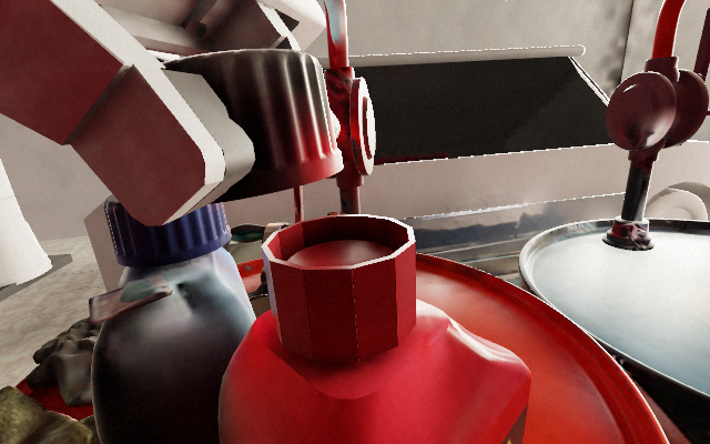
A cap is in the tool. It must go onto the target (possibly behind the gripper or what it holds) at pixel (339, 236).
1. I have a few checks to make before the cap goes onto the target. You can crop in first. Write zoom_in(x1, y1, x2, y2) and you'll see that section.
zoom_in(20, 0, 460, 440)
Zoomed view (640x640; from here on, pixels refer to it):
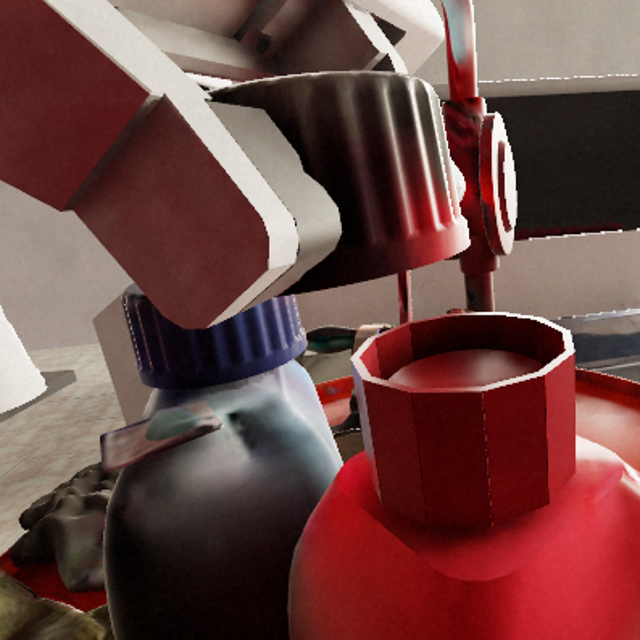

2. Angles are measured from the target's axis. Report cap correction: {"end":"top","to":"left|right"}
{"end":"top","to":"right"}

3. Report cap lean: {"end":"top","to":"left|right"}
{"end":"top","to":"left"}

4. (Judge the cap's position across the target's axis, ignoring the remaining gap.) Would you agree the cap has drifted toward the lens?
No

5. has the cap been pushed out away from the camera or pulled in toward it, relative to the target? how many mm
pushed out away from the camera, 7.9 mm

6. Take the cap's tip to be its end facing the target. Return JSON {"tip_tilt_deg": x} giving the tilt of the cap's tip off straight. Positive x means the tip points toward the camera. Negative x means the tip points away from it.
{"tip_tilt_deg": 2}

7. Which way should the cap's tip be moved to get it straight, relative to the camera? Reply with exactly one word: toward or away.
away

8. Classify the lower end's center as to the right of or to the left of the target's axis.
left

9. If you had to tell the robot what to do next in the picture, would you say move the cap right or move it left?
I'd say move it right.
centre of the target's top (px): x=463, y=344
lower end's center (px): x=344, y=263
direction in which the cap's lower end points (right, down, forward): [0.15, 0.95, 0.29]
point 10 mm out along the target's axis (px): x=458, y=288
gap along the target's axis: 14.7 mm
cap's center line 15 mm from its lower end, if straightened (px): x=330, y=174
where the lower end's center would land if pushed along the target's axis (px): x=356, y=342
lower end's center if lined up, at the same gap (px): x=456, y=261
